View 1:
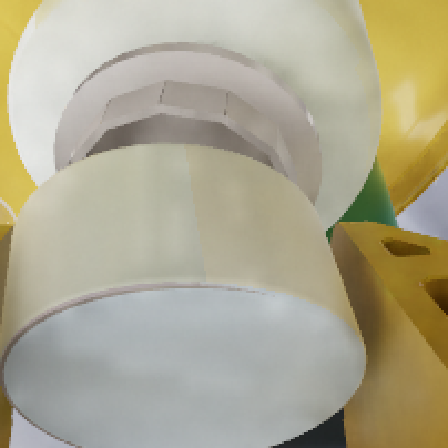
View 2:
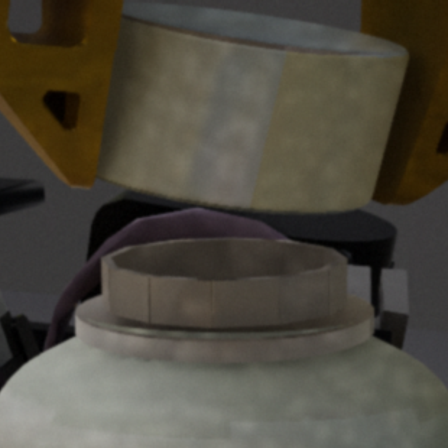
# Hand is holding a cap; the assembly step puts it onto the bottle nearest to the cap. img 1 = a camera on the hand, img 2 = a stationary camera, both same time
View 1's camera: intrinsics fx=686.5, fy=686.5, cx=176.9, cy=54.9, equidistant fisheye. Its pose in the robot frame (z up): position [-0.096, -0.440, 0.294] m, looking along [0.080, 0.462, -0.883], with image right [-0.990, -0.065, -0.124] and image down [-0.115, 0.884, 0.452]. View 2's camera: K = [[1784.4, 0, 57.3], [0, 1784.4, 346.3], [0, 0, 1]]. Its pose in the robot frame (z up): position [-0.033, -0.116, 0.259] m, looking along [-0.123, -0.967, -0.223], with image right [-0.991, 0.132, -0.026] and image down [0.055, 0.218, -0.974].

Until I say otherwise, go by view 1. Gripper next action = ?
Tilt the cap's tail end 9° to the left and 3° nearer to the camera, pivoting on its leading end. Then push it straight on.
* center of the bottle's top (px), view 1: (176,205)
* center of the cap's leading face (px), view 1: (167,252)
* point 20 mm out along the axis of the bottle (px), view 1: (157,299)
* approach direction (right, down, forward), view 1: [0.12, -0.45, 0.88]
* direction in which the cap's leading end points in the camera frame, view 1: [-0.03, -0.53, 0.85]
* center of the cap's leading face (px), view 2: (220,183)
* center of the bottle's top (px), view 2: (221,257)
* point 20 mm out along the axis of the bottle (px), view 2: (220,122)
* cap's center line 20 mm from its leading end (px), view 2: (243,47)
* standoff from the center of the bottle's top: 11 mm
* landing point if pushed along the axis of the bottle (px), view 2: (221,257)
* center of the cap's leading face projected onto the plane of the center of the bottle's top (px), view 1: (177,204)
